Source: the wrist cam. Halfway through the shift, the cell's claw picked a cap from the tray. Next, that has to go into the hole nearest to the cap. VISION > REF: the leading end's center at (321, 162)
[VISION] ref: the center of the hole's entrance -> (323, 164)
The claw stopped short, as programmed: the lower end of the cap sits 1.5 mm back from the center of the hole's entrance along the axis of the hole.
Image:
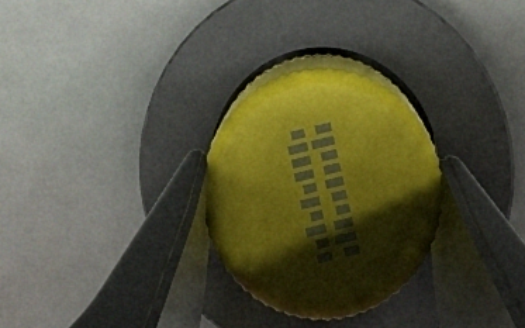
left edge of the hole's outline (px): (209, 162)
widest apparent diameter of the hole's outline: 240 px
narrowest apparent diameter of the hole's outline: 227 px
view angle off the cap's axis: 11 degrees
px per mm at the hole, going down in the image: 6.9
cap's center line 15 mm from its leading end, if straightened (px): (312, 185)
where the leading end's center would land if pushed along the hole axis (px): (322, 160)
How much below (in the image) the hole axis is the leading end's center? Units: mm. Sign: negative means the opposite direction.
-1
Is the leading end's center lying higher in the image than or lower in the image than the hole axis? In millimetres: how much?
higher, 1 mm
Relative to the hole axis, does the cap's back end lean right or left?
right
